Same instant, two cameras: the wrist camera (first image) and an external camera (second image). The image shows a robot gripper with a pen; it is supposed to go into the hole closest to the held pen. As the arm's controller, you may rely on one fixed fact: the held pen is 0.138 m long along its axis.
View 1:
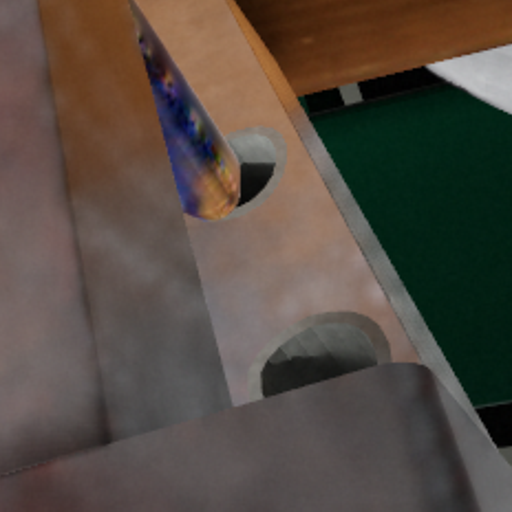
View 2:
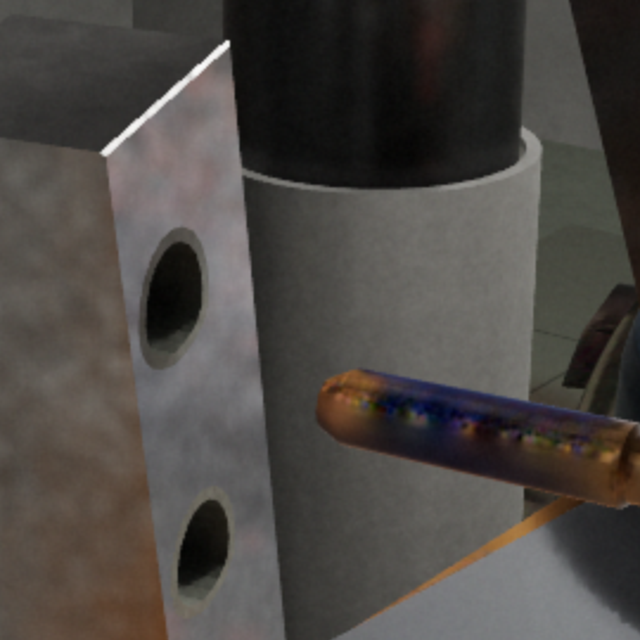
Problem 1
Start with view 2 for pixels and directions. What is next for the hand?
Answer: Tilt the pen's rear end 3° away from the camera, pivoting on its leading end. Move the pen 11 mm up in the image and 6 mm towards the camera. Then slide it straight in.
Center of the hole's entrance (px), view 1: [317, 375]
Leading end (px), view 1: [215, 200]
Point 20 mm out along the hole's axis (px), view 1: [247, 283]
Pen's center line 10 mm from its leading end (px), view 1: [183, 151]
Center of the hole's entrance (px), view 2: [175, 301]
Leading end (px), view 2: [328, 402]
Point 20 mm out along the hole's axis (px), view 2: [298, 323]
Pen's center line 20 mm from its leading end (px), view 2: [453, 431]
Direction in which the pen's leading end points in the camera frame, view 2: [-0.87, -0.20, 0.45]
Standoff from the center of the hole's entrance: 24 mm
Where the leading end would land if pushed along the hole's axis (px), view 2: [179, 374]
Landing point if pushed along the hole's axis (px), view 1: [296, 307]
